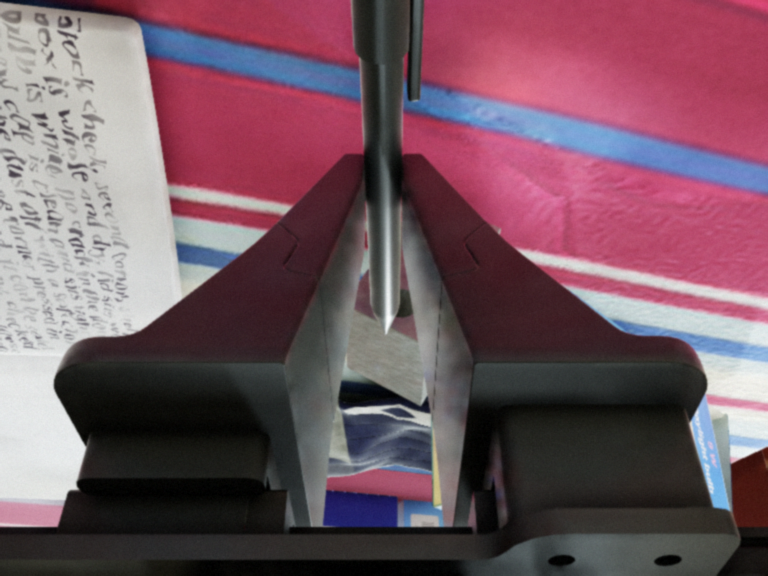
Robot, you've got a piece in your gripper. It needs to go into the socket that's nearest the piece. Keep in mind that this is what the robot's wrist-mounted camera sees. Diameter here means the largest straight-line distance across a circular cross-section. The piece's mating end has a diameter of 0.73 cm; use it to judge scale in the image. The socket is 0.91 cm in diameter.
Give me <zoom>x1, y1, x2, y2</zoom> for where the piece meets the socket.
<zoom>290, 270, 440, 420</zoom>
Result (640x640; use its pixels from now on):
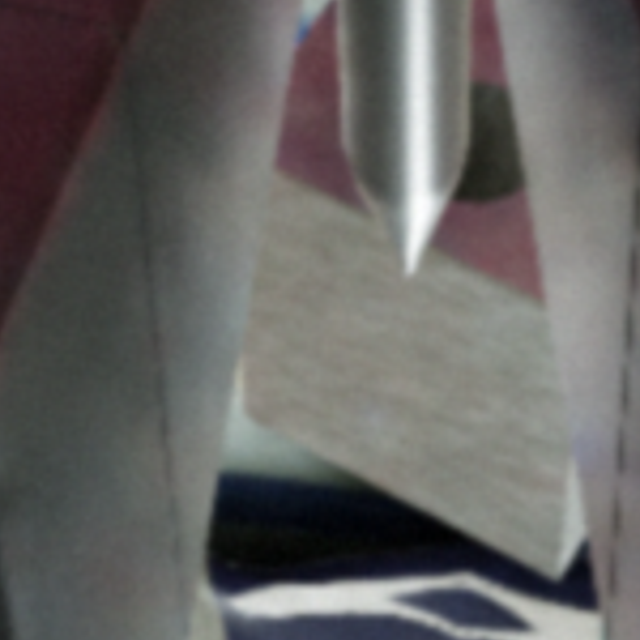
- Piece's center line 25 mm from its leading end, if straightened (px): (412,56)
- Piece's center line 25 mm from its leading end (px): (405,62)
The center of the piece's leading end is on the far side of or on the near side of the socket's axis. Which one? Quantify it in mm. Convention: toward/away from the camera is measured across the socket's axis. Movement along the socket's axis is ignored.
Near side, 9.7 mm
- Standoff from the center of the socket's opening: 0.3 mm
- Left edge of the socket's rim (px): (404,139)
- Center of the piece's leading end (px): (408,268)
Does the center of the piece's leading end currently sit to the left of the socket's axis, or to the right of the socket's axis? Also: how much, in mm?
Left, 4.0 mm
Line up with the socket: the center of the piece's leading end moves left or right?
Right
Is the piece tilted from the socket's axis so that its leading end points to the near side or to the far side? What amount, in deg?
Far side, 1 deg
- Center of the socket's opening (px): (475,141)
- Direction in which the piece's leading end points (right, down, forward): [0.01, 0.52, 0.86]
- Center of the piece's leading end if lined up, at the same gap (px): (475,138)
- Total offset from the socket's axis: 10.5 mm
